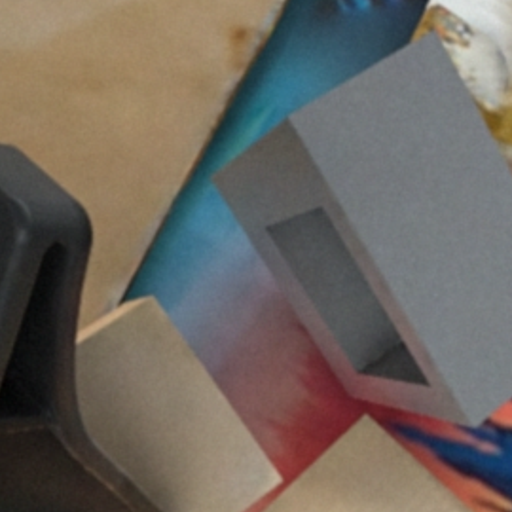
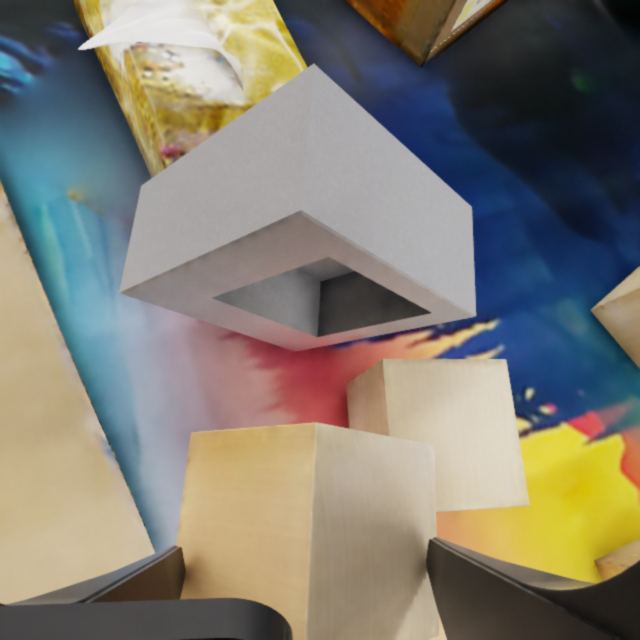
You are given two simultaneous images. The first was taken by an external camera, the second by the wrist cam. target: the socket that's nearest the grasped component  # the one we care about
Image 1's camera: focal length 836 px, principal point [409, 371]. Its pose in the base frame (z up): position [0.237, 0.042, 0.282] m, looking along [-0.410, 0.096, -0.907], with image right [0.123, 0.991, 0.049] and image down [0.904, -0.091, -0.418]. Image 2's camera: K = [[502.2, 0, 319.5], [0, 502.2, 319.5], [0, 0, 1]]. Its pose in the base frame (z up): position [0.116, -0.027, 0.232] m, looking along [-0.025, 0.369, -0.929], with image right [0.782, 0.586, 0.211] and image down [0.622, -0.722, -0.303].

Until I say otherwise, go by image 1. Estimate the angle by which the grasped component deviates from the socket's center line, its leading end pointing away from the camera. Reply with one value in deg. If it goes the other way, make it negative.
+1
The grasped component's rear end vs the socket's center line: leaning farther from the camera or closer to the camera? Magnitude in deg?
1° closer
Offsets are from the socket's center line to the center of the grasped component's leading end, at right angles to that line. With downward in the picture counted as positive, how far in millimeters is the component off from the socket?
-3.7 mm
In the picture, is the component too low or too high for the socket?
It's too high in the picture.
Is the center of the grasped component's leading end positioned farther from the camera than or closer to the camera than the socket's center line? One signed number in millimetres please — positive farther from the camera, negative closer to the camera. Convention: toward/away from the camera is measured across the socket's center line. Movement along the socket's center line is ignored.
-5.0
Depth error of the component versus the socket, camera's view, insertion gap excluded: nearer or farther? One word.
nearer
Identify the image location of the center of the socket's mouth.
[341, 301]
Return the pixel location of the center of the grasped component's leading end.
[199, 384]
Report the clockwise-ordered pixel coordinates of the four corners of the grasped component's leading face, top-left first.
[126, 301], [152, 294], [284, 480], [233, 450]
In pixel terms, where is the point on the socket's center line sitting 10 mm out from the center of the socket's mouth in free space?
[316, 318]
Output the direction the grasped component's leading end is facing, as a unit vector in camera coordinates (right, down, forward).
[0.75, -0.58, 0.32]
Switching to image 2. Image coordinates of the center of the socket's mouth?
[321, 305]
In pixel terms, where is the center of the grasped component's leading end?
[312, 438]
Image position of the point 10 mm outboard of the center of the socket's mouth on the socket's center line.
[320, 330]
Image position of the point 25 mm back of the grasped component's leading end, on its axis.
[308, 517]
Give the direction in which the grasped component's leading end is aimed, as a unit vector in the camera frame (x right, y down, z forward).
[0.05, -0.94, 0.33]
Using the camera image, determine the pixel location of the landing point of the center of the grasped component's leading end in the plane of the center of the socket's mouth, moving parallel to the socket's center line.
[321, 299]
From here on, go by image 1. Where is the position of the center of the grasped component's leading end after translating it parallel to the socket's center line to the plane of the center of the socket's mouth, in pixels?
[338, 288]
